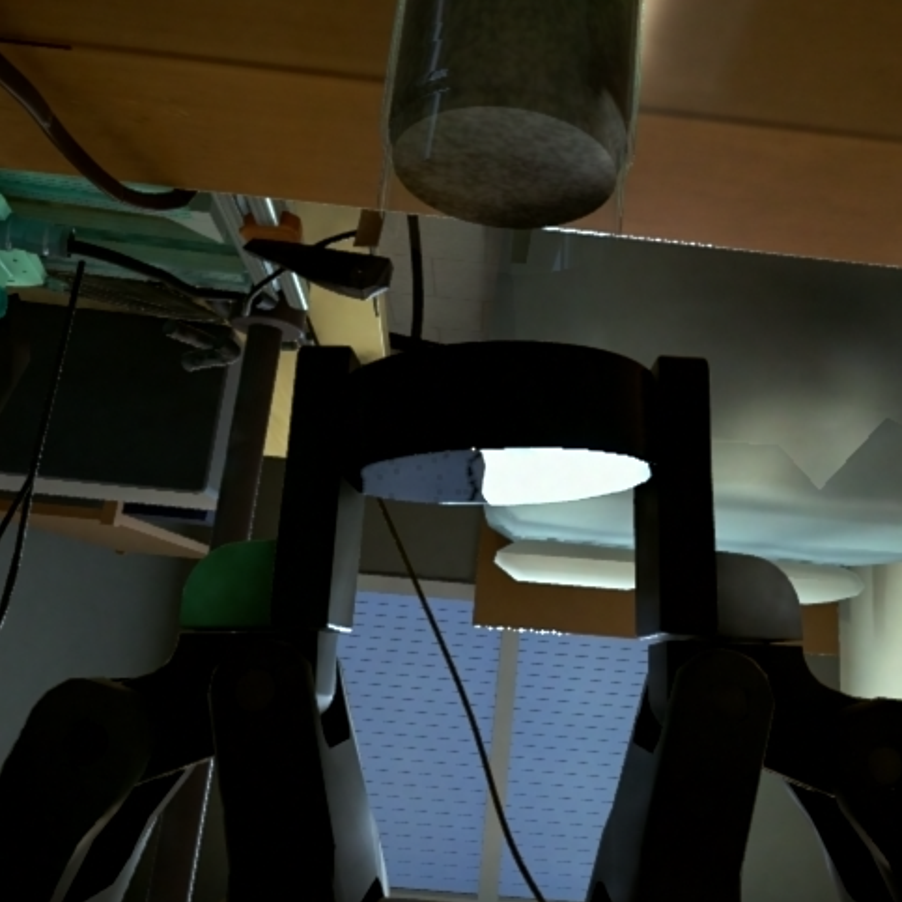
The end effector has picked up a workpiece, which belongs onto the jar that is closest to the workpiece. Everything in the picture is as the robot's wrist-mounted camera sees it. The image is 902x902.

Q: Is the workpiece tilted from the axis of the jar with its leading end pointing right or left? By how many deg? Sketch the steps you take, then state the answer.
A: Leading end at (498, 391)
10 mm back along its center line: (500, 459)
If it were straight, that would be at (491, 459)
The difference has a component of 8.6 px right
At about 7.13 px/mm, that's 8.6 / 7.13 = 1.2 mm
Its tail end leans asin(1.2 / 10) = 7° that way, so its leading end points left
Answer: 7° left

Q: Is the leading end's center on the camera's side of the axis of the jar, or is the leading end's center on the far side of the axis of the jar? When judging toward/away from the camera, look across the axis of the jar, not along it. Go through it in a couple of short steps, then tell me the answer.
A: Leading end at (498, 391), jar at (504, 175)
Gap along the axis ≈ 38.7 mm
Pushed straight on, it lands at (521, 154)
Its miss has a component of 22.8 px towards the camera
Scale that way ≈ 3.4 px/mm
Offset = 22.8 / 3.4 = 6.7 mm
Answer: camera's side

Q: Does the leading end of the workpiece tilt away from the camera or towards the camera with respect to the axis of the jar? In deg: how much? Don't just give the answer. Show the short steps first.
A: If it were straight, the workpiece would be seen about 73° from end-on
It's seen about 74° from end-on
Its tail end leans 74 - 73 = 1° away from the camera, so its leading end points towards the camera
Answer: 1° towards

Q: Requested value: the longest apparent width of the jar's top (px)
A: 226

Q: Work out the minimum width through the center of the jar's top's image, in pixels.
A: 121

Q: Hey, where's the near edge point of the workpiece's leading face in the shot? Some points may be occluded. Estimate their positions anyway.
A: (505, 338)

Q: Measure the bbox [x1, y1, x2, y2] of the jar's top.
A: [391, 106, 617, 229]

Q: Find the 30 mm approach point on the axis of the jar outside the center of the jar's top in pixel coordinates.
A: (486, 348)
